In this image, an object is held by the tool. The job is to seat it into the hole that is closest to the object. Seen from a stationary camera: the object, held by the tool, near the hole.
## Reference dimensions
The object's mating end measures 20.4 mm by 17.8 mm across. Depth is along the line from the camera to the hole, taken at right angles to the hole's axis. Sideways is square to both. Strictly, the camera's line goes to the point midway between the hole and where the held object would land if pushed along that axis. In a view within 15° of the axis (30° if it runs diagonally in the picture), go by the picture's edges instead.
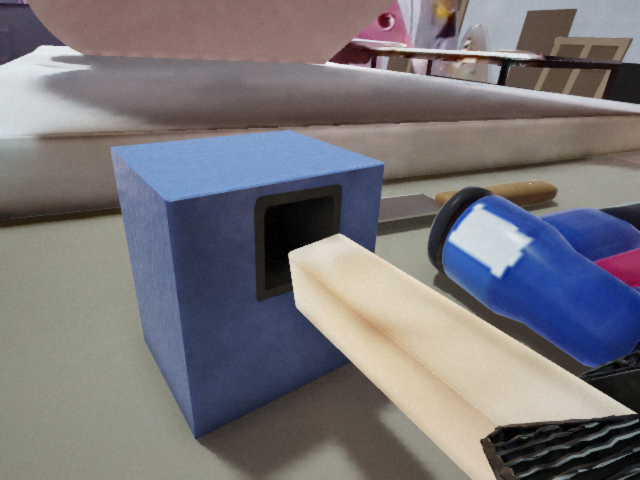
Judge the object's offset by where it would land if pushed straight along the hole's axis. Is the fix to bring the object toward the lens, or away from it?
Toward the lens, 6 mm.
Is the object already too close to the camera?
No
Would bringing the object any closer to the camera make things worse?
No
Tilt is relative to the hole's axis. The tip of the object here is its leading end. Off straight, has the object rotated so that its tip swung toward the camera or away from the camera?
Away from the camera
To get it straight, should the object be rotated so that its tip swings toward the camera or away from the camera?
Toward the camera
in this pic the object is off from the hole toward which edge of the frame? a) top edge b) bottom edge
b
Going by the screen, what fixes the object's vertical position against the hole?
Bring it higher
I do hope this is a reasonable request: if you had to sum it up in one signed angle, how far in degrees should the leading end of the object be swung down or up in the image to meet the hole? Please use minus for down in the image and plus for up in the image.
-2°
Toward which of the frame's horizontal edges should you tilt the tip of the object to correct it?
Toward the bottom edge
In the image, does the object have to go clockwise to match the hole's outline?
Yes.
